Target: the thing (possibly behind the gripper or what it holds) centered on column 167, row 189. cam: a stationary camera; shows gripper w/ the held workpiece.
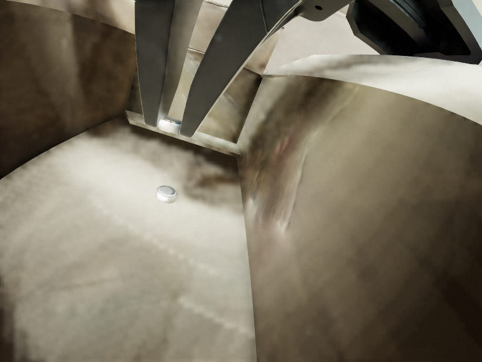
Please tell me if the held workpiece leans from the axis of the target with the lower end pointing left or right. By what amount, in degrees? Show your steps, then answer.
Lower end at (170, 130)
10 mm back along its center line: (179, 99)
If it were straight, that would be at (179, 99)
The difference has a component of 0.1 px right
At about 3.26 px/mm, that's 0.1 / 3.26 = 0.0 mm
Its tail end leans asin(0.0 / 10) = 0° that way
Answer: 0 deg

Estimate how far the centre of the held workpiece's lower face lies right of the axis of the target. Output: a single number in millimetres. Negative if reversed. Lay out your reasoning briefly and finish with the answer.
Lower end at (170, 130), target at (167, 189)
Gap along the axis ≈ 24.6 mm
Pushed straight on, it lands at (156, 194)
Its miss has a component of 10.0 px left
Scale that way ≈ 2.63 px/mm
Offset = 10.0 / 2.63 = 3.8 mm
Answer: -3.8

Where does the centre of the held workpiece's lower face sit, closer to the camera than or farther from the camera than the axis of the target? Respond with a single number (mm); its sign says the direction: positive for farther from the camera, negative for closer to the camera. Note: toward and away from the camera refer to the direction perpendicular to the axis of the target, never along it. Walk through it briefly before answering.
Lower end at (170, 130), target at (167, 189)
Gap along the axis ≈ 24.6 mm
Pushed straight on, it lands at (156, 194)
Its miss has a component of 7.4 px closer to the camera
Scale that way ≈ 1.47 px/mm
Offset = 7.4 / 1.47 = 5.0 mm
Answer: -5.0

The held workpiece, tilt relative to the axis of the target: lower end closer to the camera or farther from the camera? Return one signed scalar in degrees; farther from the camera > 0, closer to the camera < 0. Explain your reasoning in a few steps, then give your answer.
If it were straight, the held workpiece would be seen about 74° from end-on
It's seen about 78° from end-on
Its tail end leans 78 - 74 = 4° farther from the camera, so its lower end points closer to the camera
Answer: -4

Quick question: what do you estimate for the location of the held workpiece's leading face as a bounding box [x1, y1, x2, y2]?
[157, 126, 183, 134]

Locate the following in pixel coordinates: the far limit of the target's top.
(168, 184)

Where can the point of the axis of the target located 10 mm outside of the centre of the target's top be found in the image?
(172, 166)

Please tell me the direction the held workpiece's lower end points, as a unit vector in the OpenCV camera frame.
[-0.34, 0.88, 0.33]
